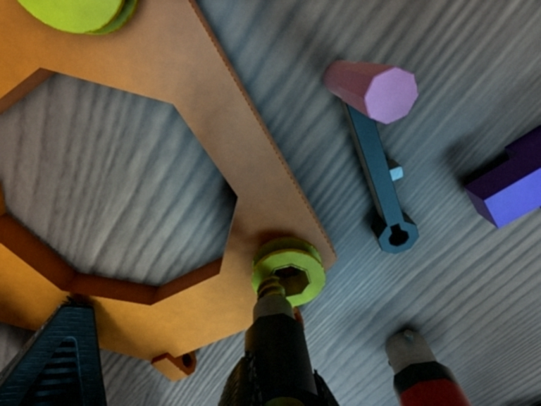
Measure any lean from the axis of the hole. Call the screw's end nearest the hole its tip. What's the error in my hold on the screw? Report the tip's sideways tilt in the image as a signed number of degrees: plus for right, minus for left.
-3°

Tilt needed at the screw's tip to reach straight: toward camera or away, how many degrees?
Toward, 6°

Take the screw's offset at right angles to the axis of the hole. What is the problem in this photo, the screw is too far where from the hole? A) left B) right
A

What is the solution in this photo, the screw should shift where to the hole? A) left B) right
B
